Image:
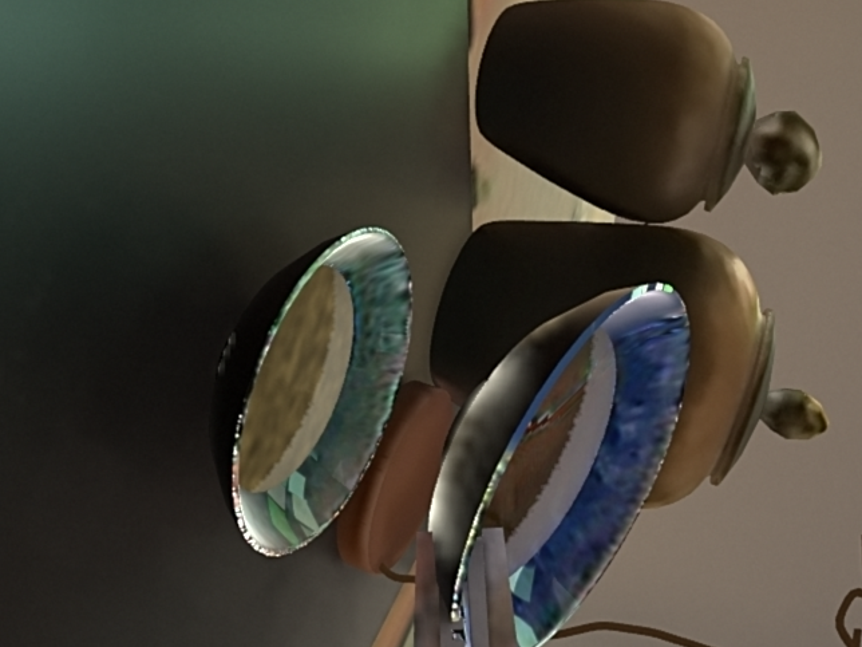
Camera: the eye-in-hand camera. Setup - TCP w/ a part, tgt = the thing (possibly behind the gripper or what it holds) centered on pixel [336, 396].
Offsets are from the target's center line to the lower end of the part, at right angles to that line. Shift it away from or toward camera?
Away

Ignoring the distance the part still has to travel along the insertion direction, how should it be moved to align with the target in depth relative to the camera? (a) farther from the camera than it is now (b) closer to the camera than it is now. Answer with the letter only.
a

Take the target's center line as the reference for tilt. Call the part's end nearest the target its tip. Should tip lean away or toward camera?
toward

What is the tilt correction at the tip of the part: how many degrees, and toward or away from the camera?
16° toward the camera

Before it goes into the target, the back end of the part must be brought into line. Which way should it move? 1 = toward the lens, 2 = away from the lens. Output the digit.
2

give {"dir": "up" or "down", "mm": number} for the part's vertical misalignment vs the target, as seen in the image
{"dir": "up", "mm": 4}

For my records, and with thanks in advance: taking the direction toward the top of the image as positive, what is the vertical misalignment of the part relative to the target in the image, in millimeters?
+4 mm

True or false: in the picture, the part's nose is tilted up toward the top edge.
True

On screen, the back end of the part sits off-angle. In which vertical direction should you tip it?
Up

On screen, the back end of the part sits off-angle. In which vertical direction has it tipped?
Down
